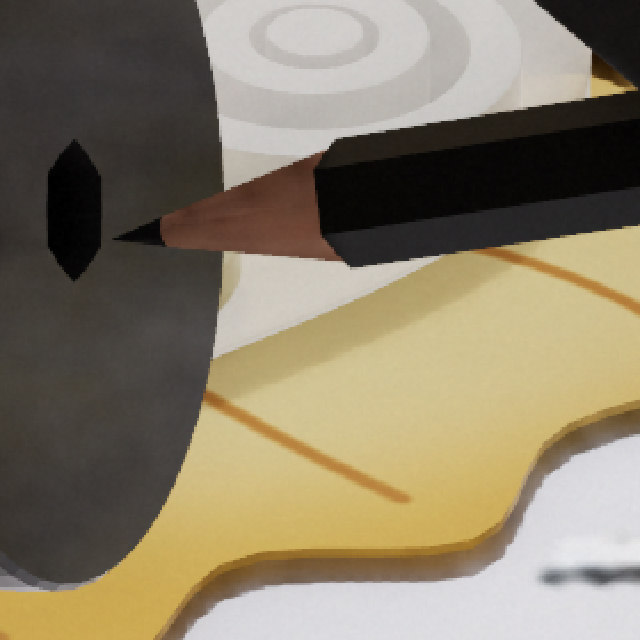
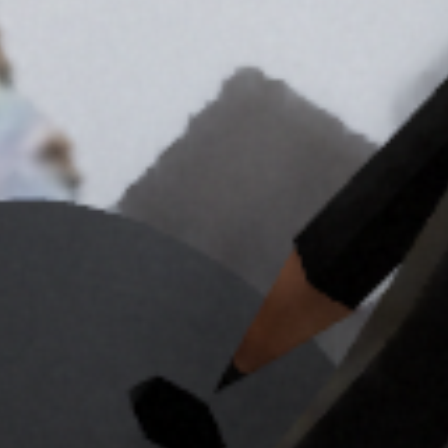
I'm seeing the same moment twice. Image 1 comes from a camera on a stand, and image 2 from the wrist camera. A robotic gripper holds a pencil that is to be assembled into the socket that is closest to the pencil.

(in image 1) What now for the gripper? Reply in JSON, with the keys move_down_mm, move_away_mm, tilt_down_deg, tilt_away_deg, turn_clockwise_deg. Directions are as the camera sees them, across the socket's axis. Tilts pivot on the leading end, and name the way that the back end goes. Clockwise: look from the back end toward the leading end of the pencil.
{"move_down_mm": -1.8, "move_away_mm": 0.5, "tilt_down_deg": 8, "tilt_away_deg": 4, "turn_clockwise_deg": 0}
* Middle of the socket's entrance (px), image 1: (74, 210)
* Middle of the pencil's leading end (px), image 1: (110, 239)
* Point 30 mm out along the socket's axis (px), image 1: (530, 208)
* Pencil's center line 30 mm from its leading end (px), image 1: (553, 171)
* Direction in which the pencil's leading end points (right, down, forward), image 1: [-0.90, 0.13, 0.43]
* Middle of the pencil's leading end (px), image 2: (213, 393)
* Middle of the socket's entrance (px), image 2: (177, 419)
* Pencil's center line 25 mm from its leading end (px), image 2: (411, 191)
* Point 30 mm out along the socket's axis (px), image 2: (421, 141)
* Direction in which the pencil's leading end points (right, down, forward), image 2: [-0.65, 0.66, 0.38]
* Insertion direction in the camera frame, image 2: [-0.65, 0.72, 0.24]
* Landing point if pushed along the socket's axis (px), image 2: (193, 417)
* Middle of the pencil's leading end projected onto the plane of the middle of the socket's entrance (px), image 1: (71, 239)
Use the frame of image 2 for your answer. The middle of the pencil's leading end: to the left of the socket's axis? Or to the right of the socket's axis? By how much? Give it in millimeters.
Right, 0.8 mm
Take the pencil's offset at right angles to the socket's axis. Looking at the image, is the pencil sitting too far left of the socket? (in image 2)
No
